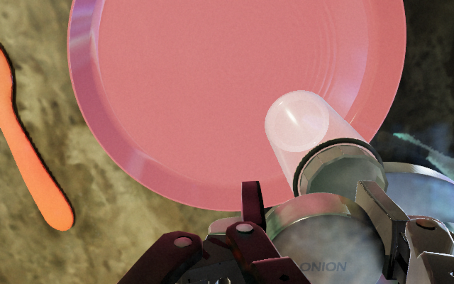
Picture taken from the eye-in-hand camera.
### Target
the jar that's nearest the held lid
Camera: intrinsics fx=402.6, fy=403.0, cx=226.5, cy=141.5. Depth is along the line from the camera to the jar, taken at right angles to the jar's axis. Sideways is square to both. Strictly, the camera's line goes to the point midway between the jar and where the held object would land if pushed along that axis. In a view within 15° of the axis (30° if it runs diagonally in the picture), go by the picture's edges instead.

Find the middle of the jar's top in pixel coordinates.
(346, 192)
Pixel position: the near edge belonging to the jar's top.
(329, 160)
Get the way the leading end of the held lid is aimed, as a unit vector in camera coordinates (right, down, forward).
[-0.01, -0.41, 0.91]
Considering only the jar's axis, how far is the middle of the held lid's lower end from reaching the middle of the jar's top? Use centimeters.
2.92 cm
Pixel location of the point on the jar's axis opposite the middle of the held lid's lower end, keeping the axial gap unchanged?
(374, 232)
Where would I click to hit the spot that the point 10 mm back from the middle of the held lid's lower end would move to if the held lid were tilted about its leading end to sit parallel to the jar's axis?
(323, 260)
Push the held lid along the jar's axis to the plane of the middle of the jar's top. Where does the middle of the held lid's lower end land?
(295, 200)
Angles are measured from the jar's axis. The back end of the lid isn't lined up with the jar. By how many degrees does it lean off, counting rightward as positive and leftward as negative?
-4.6°
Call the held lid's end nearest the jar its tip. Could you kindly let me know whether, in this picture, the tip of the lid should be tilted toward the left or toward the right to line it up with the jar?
The tip should be tilted toward the left.
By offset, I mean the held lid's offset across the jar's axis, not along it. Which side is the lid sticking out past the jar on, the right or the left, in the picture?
left
